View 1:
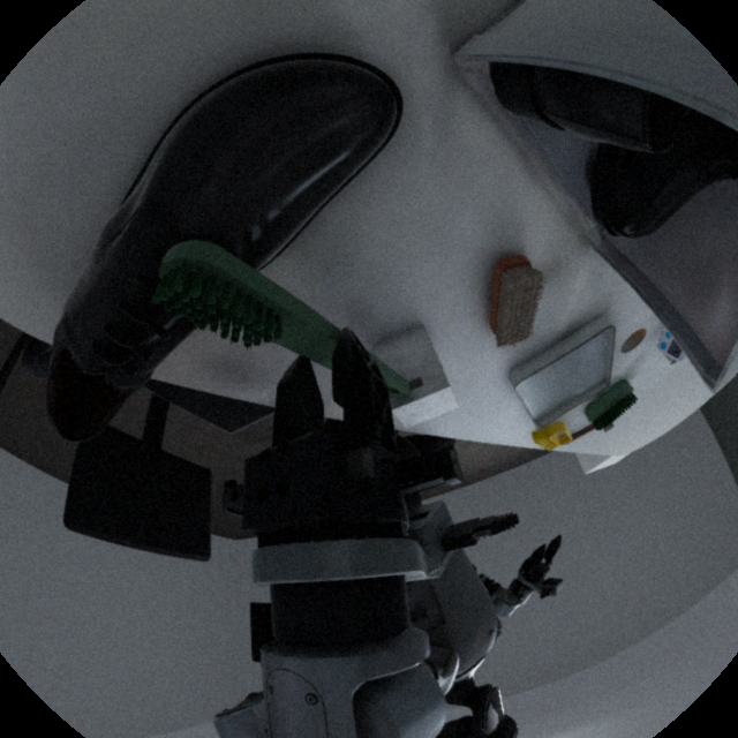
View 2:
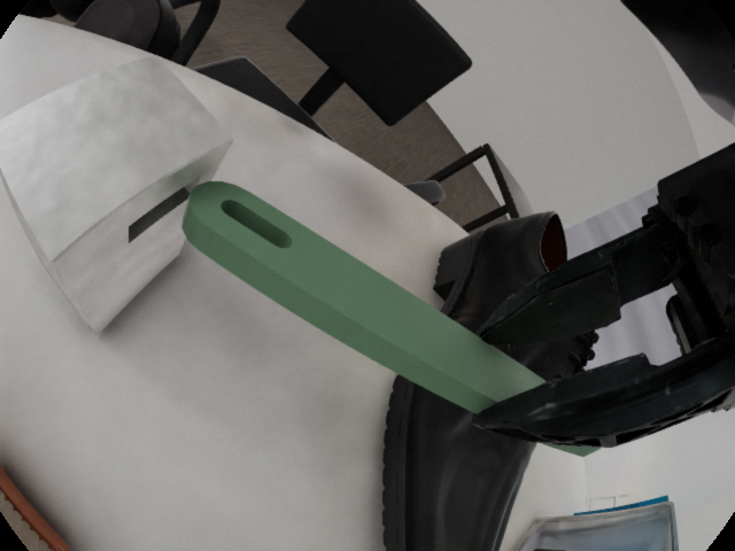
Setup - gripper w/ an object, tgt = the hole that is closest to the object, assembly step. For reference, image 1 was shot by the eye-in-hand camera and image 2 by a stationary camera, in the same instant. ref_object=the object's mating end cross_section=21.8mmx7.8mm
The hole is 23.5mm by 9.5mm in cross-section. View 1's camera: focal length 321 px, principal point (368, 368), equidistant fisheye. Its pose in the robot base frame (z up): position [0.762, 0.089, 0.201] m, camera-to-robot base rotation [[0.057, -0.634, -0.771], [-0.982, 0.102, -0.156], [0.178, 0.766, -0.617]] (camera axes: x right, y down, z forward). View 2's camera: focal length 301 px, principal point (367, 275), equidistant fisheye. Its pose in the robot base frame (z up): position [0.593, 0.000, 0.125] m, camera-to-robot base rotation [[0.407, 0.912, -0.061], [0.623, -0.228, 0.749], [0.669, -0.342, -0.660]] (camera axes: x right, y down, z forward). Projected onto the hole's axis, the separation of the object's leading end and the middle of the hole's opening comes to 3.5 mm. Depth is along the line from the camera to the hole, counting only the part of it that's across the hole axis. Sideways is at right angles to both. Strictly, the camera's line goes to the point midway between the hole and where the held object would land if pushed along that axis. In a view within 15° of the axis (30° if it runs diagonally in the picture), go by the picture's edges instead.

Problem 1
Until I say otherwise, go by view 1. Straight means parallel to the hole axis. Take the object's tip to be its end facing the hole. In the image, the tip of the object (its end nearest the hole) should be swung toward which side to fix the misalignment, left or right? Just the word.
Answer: left
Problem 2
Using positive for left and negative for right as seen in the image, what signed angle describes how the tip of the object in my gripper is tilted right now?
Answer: -11.1°
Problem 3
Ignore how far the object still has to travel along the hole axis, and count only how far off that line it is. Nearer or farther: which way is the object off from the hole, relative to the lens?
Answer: Nearer
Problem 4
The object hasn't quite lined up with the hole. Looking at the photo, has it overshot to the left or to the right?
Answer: It has overshot to the left.
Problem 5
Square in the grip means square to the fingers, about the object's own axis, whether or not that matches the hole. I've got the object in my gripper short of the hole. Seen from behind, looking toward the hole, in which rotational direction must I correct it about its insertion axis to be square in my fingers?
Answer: Counter-clockwise
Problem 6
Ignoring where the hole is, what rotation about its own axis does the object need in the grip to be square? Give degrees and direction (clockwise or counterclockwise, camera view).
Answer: 14.8° counterclockwise
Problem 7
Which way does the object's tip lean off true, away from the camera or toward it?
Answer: Away
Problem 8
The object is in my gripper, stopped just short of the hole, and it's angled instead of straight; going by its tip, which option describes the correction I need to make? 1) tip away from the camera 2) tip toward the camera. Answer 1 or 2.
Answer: 2
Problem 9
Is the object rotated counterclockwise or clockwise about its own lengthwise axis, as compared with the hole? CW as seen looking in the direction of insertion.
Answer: Clockwise
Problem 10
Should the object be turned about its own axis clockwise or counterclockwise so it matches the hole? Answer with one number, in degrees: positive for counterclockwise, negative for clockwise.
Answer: 17.0
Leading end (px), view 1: (401, 391)
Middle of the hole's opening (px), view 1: (409, 386)
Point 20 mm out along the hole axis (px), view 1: (400, 374)
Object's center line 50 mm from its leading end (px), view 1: (371, 373)
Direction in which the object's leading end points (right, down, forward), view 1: [0.49, 0.29, 0.82]
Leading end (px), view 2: (193, 197)
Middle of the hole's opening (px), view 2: (163, 208)
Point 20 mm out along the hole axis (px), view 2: (215, 265)
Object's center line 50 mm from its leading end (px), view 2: (359, 302)
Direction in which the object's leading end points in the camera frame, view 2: [-0.81, -0.52, -0.26]
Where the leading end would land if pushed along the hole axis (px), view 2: (184, 188)
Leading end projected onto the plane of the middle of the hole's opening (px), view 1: (403, 393)
